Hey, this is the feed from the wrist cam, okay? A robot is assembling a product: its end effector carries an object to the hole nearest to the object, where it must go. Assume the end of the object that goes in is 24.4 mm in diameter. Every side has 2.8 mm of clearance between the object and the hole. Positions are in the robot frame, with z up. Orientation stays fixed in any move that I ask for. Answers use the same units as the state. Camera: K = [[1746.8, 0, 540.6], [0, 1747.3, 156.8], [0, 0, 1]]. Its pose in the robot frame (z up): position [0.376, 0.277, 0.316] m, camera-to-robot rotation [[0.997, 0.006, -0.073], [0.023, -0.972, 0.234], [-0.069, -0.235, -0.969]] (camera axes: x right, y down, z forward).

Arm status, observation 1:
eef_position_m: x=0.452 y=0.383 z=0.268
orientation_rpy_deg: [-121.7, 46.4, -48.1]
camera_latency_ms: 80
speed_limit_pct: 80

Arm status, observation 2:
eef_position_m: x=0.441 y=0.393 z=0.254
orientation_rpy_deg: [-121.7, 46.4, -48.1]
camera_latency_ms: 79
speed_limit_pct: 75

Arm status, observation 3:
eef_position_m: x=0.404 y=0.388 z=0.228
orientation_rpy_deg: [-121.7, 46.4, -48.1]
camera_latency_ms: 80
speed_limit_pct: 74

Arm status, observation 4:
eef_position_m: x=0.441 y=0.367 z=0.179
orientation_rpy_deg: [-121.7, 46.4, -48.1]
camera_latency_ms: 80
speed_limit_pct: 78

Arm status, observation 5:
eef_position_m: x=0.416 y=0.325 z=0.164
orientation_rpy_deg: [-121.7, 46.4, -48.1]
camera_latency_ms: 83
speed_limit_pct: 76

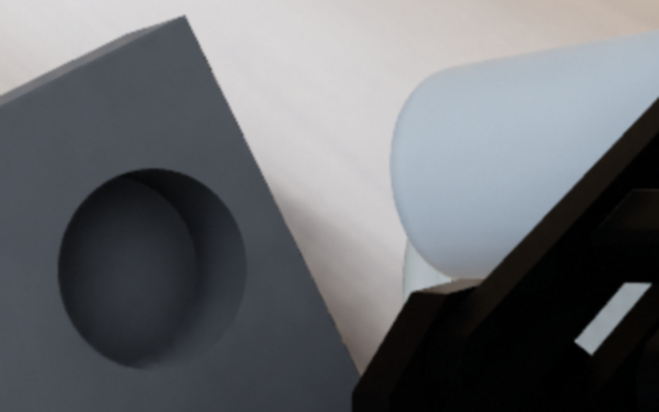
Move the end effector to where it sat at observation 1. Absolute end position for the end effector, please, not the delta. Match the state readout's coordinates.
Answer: x=0.452 y=0.383 z=0.268
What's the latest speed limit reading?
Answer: 76%
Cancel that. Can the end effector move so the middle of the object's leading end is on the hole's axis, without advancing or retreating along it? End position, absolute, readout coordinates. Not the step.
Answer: x=0.417 y=0.316 z=0.162
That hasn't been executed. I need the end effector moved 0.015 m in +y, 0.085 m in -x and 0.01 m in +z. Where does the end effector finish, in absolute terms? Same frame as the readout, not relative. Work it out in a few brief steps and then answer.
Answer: Now at x=0.416 y=0.325 z=0.164
Move by x=-0.085 y=0.015 z=0.010
x: 0.416 - 0.085 = 0.331
y: 0.325 + 0.015 = 0.340
z: 0.164 + 0.010 = 0.174
Answer: x=0.331 y=0.340 z=0.174
